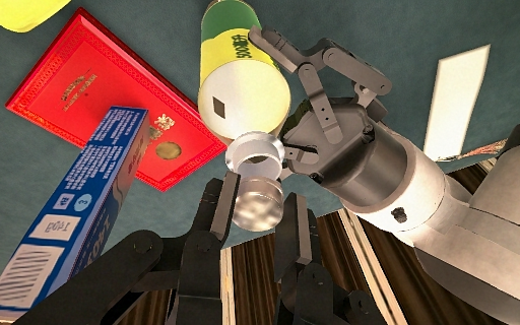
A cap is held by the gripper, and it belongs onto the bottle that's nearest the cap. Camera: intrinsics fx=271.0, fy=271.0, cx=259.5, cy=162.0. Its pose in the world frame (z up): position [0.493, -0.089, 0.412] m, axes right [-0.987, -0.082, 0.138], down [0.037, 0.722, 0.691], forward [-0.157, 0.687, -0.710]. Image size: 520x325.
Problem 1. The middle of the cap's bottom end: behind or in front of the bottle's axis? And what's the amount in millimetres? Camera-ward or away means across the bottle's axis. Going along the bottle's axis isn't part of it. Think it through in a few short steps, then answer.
Leading end at (257, 196), bottle at (258, 171)
Gap along the axis ≈ 5.4 mm
Pushed straight on, it lands at (255, 188)
Its miss has a component of 16.1 px away from the viewer
Scale that way ≈ 1.28 px/mm
Offset = 16.1 / 1.28 = 12.6 mm
Answer: behind, 12.6 mm

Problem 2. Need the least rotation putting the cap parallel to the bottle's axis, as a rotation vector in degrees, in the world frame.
[-9, -11, 0]

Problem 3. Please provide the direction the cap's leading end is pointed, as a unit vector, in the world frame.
[-0.19, 0.15, -0.97]

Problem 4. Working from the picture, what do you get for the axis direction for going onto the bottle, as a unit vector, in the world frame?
[0.00, 0.00, -1.00]

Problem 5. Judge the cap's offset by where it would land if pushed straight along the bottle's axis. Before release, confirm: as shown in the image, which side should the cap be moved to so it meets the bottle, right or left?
Right

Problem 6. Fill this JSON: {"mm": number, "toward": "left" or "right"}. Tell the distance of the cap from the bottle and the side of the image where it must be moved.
{"mm": 2.8, "toward": "right"}

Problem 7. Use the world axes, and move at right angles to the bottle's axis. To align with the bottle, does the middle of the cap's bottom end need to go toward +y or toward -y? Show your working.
Move to the right ≈ 2.8 mm, along [-0.98, -0.19, 0.00]
Move away from the viewer ≈ -12.6 mm, along [-0.19, 0.98, 0.00]
y: 2.8 × -0.19 + -12.6 × 0.98 = -12.9 mm
Answer: -y

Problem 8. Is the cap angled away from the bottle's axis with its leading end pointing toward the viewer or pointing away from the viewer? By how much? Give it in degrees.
away, 11 degrees

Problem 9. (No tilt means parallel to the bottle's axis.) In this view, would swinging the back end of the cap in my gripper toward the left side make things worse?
Yes

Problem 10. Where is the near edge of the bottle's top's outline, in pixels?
(255, 153)

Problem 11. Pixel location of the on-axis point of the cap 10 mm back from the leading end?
(256, 210)

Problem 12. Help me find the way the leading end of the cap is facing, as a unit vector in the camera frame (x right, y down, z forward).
[0.04, -0.57, 0.82]

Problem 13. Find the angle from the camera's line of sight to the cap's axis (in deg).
42 degrees

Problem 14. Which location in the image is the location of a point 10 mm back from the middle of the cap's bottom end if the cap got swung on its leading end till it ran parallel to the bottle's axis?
(259, 212)
